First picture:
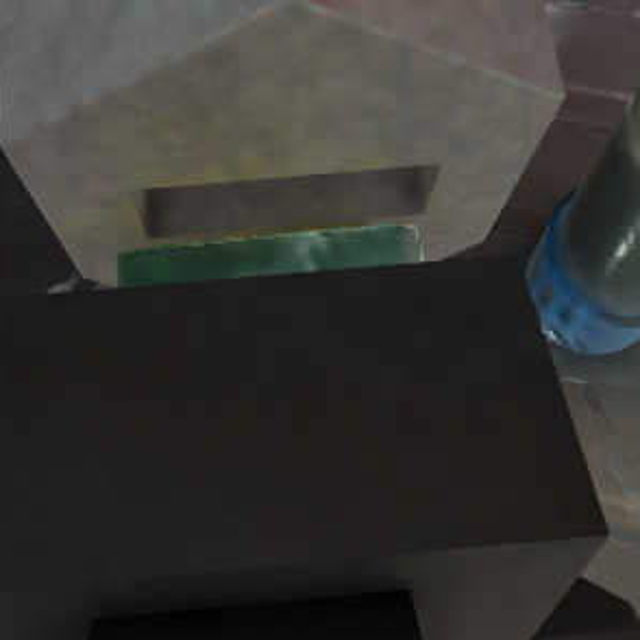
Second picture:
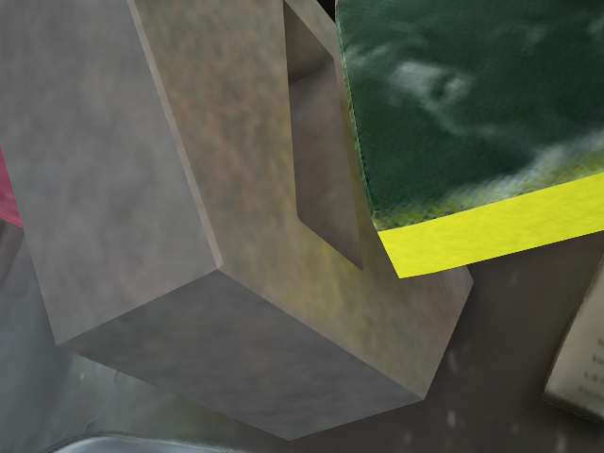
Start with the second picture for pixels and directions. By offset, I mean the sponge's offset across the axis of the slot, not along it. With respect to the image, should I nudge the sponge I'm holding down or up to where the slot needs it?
up
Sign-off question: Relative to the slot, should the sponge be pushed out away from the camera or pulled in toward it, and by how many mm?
Out away from the camera, 3.4 mm
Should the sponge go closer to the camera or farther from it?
Farther
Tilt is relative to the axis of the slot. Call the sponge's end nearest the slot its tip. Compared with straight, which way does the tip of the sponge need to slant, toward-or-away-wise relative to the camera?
Away from the camera
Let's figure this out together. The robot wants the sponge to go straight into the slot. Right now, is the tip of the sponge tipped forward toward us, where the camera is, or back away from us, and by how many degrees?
Forward toward us, 9.9 degrees.
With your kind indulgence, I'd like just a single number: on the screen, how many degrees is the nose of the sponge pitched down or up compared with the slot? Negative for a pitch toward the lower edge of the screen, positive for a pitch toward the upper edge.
+10.6°
